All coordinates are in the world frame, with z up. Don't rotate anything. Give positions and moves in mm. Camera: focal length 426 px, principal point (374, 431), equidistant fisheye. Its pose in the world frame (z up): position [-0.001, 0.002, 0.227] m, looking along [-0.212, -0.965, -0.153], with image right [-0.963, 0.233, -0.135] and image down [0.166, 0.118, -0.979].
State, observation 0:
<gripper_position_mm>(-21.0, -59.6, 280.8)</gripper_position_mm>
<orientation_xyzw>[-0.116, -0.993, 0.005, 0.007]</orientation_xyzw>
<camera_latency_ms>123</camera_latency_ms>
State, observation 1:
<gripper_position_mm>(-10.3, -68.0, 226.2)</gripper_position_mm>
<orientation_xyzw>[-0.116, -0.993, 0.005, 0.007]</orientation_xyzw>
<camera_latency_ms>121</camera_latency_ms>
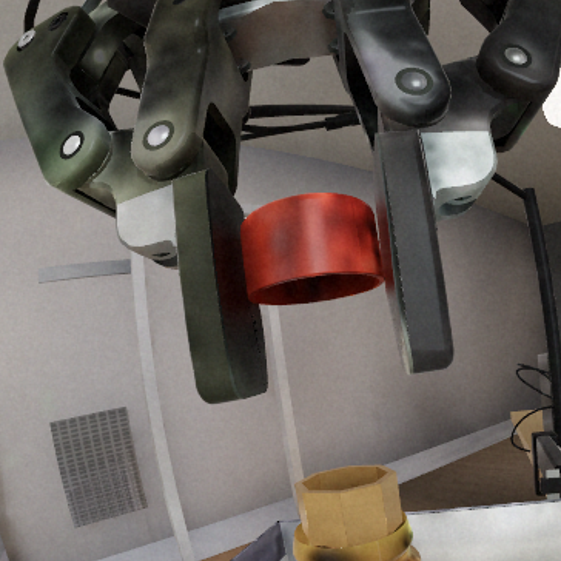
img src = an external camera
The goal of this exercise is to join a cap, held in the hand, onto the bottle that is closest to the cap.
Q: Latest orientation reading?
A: [-0.116, -0.993, 0.005, 0.007]
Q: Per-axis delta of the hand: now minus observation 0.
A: (10.7, -8.4, -54.6)
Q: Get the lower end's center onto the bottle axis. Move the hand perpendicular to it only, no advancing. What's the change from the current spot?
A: (-0.5, -3.6, 0.0)
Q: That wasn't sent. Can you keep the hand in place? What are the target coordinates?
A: (-10.3, -68.0, 226.2)
